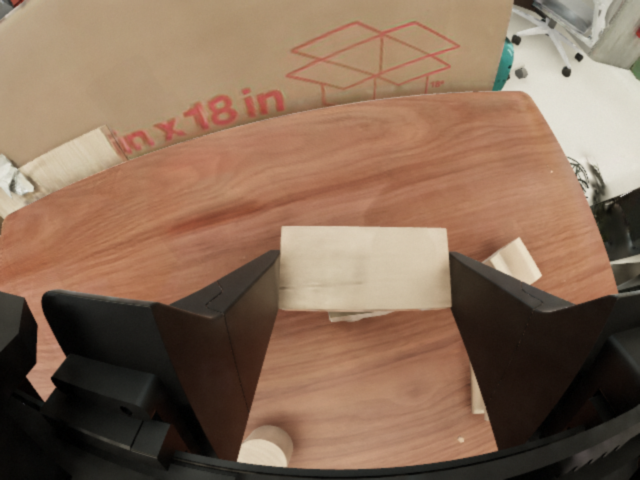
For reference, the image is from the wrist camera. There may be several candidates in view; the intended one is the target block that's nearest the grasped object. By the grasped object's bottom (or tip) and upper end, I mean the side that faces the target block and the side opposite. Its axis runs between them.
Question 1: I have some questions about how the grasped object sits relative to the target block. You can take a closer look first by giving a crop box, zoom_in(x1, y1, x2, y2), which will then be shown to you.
zoom_in(240, 160, 480, 400)
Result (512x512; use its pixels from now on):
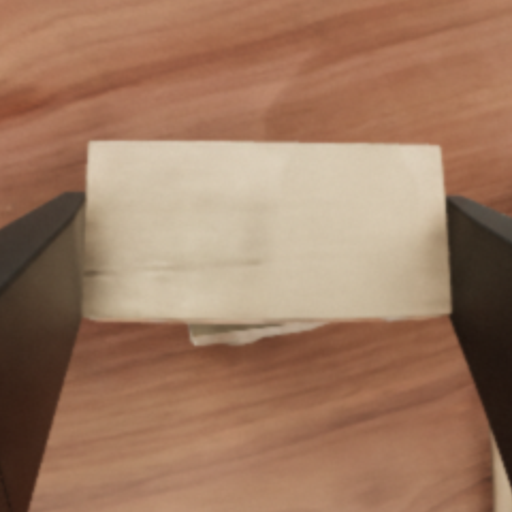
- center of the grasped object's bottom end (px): (262, 242)
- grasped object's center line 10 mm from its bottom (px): (269, 233)
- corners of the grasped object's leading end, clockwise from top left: (99, 163), (415, 166), (424, 319), (93, 321)
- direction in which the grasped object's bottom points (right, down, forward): [0.03, 0.26, 0.96]
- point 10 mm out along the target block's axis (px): (268, 237)
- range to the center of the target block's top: 12.1 cm

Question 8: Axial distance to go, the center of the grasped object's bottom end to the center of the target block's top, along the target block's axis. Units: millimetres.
Unclear from nearly end-on: probably 0 to 6 mm. A side view would help.
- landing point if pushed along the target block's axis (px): (262, 244)
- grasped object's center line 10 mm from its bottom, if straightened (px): (269, 231)

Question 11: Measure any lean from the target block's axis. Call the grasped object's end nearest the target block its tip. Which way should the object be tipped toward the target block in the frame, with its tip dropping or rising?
dropping

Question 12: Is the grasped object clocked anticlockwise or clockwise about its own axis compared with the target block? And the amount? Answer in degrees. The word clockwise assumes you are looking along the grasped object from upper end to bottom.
clockwise, 8.3°

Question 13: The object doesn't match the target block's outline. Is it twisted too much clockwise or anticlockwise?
clockwise
